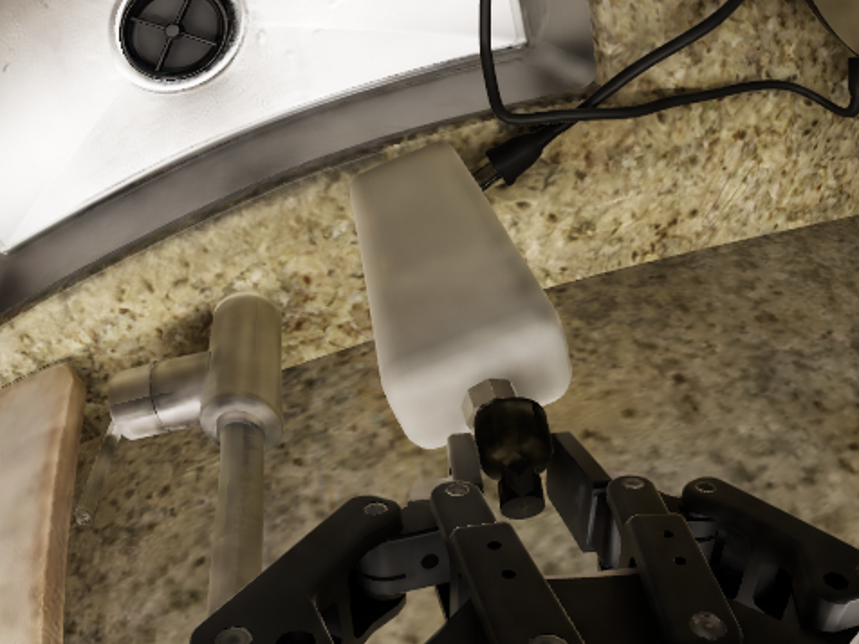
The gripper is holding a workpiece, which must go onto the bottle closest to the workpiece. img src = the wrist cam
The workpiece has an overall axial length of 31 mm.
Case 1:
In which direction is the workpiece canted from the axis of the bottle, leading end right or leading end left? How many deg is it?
9.3 degrees right
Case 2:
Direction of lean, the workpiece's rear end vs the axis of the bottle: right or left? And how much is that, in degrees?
9.3 degrees left
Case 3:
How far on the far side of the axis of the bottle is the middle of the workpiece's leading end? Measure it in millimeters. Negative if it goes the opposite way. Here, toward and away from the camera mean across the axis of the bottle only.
-3.9
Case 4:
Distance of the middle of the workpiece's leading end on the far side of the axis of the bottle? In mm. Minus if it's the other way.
-3.9
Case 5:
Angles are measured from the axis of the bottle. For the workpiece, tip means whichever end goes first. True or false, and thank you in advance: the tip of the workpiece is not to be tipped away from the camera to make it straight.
False
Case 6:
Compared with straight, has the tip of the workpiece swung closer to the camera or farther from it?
closer
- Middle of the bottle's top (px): (496, 418)
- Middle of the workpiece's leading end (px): (510, 421)
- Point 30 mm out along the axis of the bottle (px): (521, 493)
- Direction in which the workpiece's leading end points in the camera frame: [-0.05, -0.81, 0.58]
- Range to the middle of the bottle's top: 18.0 cm
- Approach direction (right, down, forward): [-0.18, -0.72, 0.67]
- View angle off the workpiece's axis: 56.2 degrees
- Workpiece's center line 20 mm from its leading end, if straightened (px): (528, 472)
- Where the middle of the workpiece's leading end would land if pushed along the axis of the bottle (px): (504, 407)
